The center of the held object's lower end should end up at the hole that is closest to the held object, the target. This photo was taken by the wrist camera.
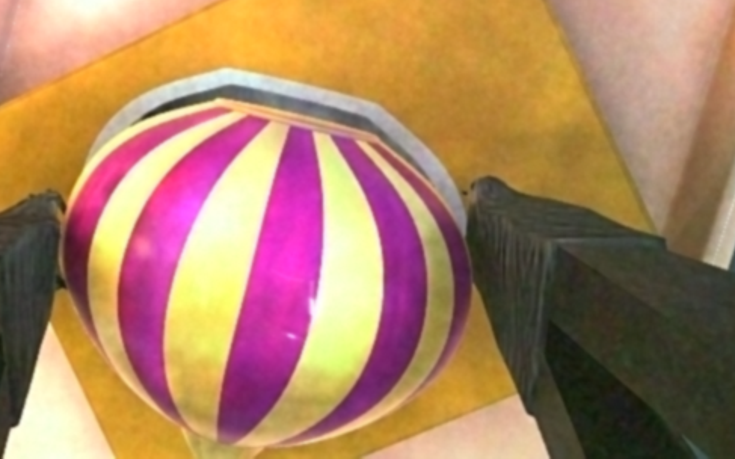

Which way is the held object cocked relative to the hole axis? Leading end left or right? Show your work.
Leading end at x=261, y=264
30 mm back along its center line: x=276, y=318
If it were straight, that would be at x=246, y=325
The difference has a component of 30.2 px right
At about 8.83 px/mm, that's 30.2 / 8.83 = 3.4 mm
Its back end leans asin(3.4 / 30) = 7° that way, so its leading end points left
Answer: Left
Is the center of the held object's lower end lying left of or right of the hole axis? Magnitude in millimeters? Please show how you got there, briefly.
Leading end at x=261, y=264, hole at x=267, y=231
Gap along the axis ≈ 25.5 mm
Pushed straight in, it lands at x=269, y=229
Its miss has a component of 2.1 px right
Scale that way ≈ 6.09 px/mm
Offset = 2.1 / 6.09 = 0.3 mm
Answer: 0.3 mm right
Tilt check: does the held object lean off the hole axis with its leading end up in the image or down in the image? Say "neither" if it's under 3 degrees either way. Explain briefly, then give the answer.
Leading end at x=261, y=264
30 mm back along its center line: x=276, y=318
If it were straight, that would be at x=246, y=325
The difference has a component of 6.9 px up in the image
At about 8.66 px/mm, that's 6.9 / 8.66 = 0.8 mm
Its back end leans asin(0.8 / 30) = 2° that way, so its leading end points down in the image
Answer: neither
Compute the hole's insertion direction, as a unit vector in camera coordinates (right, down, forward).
[0.12, -0.08, 0.99]
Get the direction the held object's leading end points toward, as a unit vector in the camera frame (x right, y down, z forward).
[0.01, -0.05, 1.00]
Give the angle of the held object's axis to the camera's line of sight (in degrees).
12
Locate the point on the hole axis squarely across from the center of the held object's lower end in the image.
x=258, y=266
